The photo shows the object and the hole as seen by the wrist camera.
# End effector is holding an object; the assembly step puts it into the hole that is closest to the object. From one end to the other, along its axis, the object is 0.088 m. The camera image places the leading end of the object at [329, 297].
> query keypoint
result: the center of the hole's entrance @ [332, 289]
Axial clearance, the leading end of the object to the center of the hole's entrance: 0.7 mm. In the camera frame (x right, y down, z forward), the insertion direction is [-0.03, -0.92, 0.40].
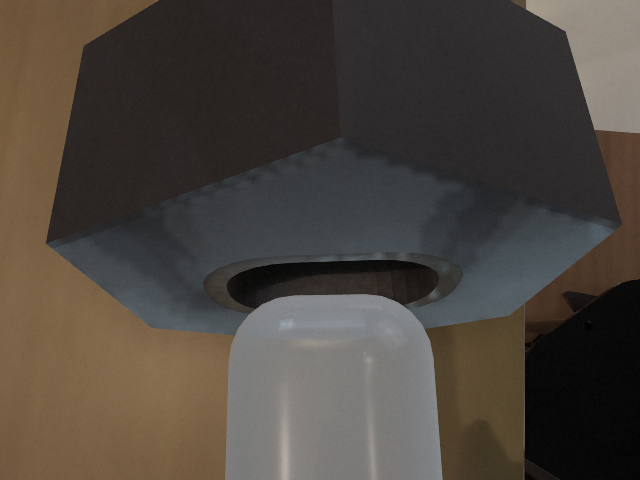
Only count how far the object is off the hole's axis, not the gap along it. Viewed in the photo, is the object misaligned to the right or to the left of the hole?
Left
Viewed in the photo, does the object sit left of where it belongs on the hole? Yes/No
Yes
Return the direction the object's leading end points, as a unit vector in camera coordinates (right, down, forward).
[-0.02, -0.96, 0.27]
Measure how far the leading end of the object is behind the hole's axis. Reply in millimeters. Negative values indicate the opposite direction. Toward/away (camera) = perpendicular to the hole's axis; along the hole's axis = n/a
2
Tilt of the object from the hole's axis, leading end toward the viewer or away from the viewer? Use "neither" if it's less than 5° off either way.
toward
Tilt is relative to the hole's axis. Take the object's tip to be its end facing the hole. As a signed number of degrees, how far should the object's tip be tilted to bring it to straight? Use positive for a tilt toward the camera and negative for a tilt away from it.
-8°
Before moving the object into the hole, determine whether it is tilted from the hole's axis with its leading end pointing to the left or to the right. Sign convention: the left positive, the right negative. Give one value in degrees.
-1
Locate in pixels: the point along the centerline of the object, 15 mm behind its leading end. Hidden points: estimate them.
[331, 385]
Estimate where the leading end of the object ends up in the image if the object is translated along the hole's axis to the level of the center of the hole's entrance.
[329, 293]
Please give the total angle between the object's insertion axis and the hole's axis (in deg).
8
